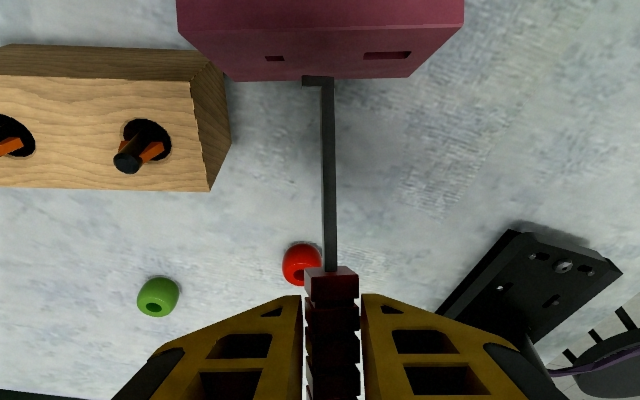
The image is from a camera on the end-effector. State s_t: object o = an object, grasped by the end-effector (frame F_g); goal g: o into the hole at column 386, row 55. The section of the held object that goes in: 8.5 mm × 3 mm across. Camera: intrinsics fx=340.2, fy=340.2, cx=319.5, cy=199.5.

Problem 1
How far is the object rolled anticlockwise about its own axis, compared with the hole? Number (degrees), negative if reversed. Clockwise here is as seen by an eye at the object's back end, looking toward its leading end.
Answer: -11
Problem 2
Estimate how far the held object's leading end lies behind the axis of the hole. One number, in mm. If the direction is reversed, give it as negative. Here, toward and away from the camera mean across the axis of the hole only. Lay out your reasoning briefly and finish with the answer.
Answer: Leading end at [317, 77], hole at [386, 55]
Gap along the axis ≈ 6.3 mm
Pushed straight in, it lands at [316, 52]
Its miss has a component of 7.4 px toward the viewer
Scale that way ≈ 1.14 px/mm
Offset = 7.4 / 1.14 = 6.5 mm
Answer: -6.5
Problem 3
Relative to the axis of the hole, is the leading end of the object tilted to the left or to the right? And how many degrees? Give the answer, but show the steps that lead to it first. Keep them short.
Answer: Leading end at [317, 77]
50 mm back along its center line: [320, 271]
If it were straight, that would be at [321, 265]
The difference has a component of 1.0 px to the right
At about 3.73 px/mm, that's 1.0 / 3.73 = 0.3 mm
Its back end leans asin(0.3 / 50) = 0° that way
Answer: 0°
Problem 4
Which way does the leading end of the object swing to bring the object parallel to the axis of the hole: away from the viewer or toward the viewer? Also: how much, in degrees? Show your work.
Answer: If it were straight, the object would be seen about 77° from end-on
It's seen about 70° from end-on
Its back end leans 77 - 70 = 7° toward the viewer, so its leading end points away from the viewer
Answer: toward, 7°
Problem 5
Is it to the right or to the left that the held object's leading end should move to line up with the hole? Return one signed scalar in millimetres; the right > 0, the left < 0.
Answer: 18.2
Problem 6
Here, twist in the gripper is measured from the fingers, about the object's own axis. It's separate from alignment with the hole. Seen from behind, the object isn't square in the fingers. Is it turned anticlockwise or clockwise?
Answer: clockwise
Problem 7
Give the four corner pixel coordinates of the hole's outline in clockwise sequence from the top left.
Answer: [364, 52], [412, 51], [406, 58], [361, 59]
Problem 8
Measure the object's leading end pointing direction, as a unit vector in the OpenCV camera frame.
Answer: [-0.02, -1.00, 0.00]
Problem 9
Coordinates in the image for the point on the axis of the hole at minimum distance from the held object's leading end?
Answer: [386, 79]
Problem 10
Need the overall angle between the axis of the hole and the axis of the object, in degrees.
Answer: 7°
